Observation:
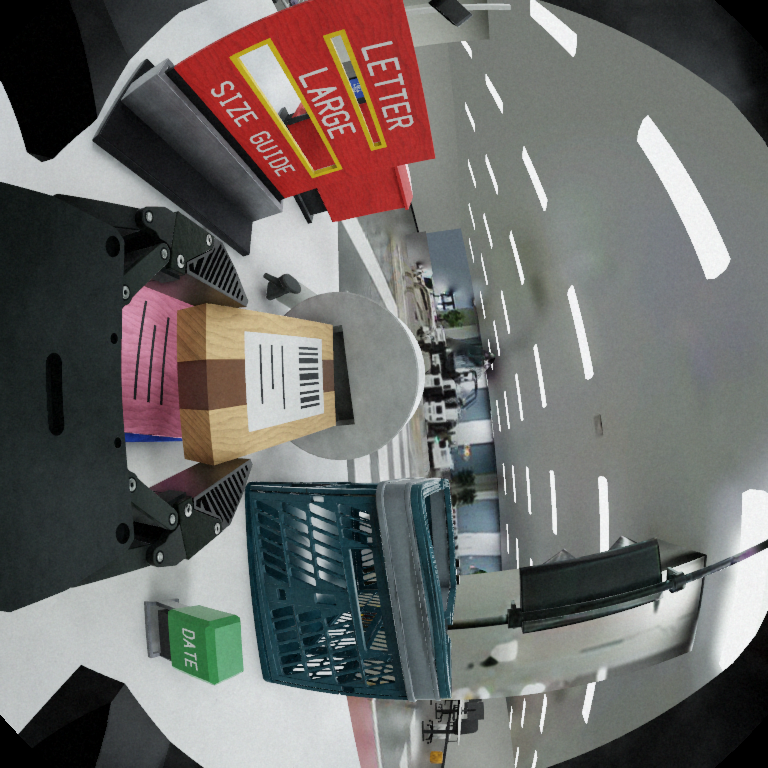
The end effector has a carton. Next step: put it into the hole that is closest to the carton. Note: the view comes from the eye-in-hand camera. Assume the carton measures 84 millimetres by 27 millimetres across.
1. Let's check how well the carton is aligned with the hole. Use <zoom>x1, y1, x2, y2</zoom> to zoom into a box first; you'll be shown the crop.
<zoom>120, 230, 410, 520</zoom>
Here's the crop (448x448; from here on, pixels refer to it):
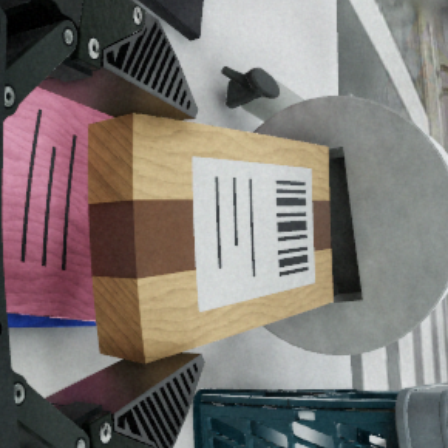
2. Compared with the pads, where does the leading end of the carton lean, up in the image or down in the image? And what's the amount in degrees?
up, 1.8°
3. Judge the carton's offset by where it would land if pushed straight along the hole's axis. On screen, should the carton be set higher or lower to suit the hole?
lower
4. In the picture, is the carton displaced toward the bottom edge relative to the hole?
No
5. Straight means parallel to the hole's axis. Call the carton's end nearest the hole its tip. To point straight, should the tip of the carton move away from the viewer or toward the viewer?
away
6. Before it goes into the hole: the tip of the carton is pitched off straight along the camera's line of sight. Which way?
Toward the lens
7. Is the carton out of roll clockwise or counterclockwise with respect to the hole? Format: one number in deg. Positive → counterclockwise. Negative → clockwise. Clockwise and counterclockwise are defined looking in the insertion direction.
-5.8
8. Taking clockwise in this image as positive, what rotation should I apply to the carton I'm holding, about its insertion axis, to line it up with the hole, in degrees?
-5.8°
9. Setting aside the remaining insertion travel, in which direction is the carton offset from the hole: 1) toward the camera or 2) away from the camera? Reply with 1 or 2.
2
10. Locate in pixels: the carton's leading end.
(309, 225)
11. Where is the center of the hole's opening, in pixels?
(328, 226)
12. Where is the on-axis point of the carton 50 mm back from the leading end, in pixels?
(254, 228)
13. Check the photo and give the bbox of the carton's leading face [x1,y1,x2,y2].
[286, 146, 333, 301]
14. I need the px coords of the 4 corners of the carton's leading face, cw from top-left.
(286, 150), (328, 146), (333, 301), (292, 299)
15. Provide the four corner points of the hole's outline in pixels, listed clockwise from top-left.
(296, 154), (343, 146), (362, 300), (316, 304)
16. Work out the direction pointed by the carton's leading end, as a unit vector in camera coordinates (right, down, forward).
[0.36, -0.06, 0.93]
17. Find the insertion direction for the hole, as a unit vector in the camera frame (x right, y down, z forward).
[0.20, -0.05, 0.98]
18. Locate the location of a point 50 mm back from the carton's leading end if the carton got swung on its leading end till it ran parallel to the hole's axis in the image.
(268, 228)
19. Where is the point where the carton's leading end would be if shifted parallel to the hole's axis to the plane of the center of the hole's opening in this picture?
(312, 224)
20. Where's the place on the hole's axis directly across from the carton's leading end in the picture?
(325, 226)
